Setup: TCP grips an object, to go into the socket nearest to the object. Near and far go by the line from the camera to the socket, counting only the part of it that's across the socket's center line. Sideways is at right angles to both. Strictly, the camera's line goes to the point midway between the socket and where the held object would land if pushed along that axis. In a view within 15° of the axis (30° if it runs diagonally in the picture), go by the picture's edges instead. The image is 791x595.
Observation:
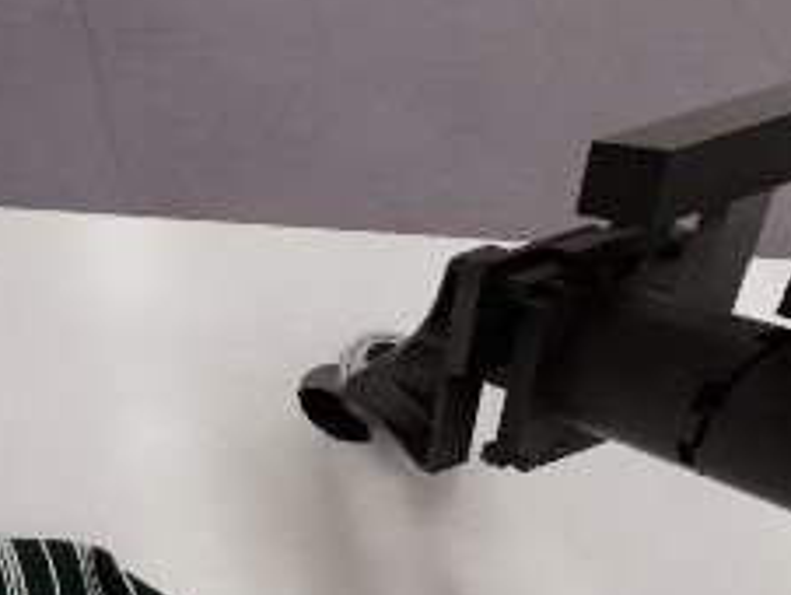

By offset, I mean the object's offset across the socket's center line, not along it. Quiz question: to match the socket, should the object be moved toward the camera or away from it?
Toward it

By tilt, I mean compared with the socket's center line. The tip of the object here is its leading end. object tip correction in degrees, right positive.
6.7

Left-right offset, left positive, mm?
-8.2 mm

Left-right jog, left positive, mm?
8.2 mm

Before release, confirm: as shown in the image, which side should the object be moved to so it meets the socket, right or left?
Left
